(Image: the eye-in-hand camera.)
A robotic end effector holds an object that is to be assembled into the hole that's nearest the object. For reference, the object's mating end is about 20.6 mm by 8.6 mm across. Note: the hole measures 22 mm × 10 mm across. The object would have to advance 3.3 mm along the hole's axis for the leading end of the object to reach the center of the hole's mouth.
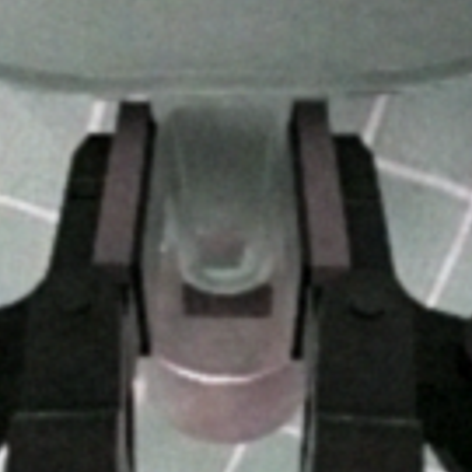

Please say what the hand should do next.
Tilt the object's rear end 15° away from the viewer, pivoting on its leading end. Move the object 3.5 mm toward the viewer. Then slide it straight in.
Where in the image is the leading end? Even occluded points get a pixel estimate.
(225, 279)
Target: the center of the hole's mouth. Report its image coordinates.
(226, 299)
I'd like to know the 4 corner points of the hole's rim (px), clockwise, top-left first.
(181, 281), (273, 283), (273, 318), (178, 316)
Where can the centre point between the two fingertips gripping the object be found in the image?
(223, 170)
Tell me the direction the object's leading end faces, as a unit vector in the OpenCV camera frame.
[0.11, 0.48, 0.87]
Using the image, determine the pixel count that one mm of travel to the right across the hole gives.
4.3
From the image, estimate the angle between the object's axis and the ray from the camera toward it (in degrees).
23°
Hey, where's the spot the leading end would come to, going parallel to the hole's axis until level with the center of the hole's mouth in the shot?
(225, 287)
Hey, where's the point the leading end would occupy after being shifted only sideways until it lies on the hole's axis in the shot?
(226, 291)
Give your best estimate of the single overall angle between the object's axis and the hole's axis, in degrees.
15°
